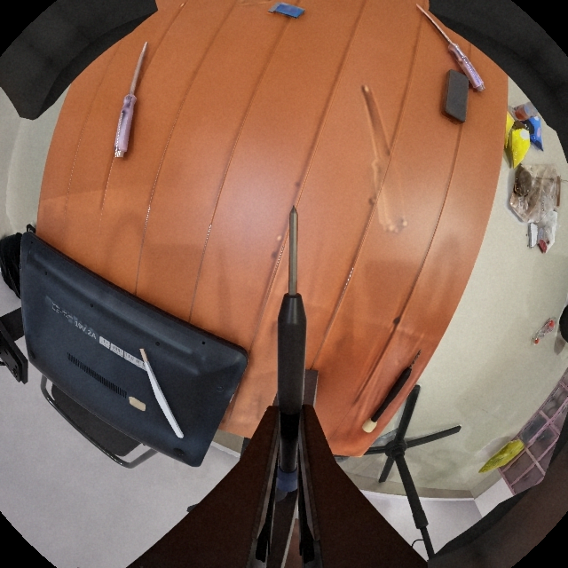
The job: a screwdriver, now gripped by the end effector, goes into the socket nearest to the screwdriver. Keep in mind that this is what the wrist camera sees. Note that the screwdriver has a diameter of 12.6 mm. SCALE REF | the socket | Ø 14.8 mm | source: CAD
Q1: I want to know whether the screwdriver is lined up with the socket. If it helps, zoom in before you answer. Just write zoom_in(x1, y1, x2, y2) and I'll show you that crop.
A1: zoom_in(250, 440, 350, 540)
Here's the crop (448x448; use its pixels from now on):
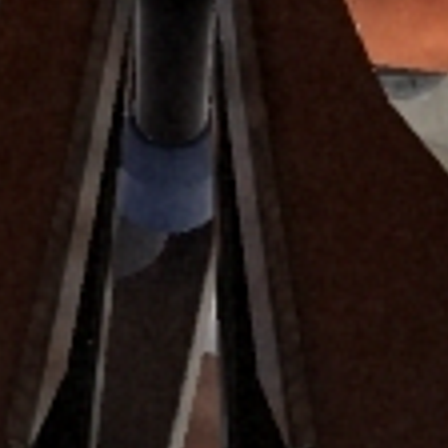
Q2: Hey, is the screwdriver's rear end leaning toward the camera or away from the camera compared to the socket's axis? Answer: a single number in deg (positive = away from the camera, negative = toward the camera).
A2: 0
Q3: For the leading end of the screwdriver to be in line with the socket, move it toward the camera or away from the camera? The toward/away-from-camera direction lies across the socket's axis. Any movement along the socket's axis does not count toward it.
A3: Toward
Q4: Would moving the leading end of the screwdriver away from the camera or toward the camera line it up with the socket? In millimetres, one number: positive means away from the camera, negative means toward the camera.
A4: -2.2
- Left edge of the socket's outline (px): (41, 227)
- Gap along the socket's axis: 4.8 mm
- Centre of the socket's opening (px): (104, 228)
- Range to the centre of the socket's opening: 15.0 cm
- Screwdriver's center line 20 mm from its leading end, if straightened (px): (170, 111)
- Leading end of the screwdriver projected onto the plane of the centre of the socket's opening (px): (168, 212)
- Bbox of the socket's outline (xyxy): [42, 179, 168, 279]
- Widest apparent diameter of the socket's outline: 126 px
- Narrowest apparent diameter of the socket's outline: 99 px
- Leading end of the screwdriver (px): (168, 195)
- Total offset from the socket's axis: 7.9 mm
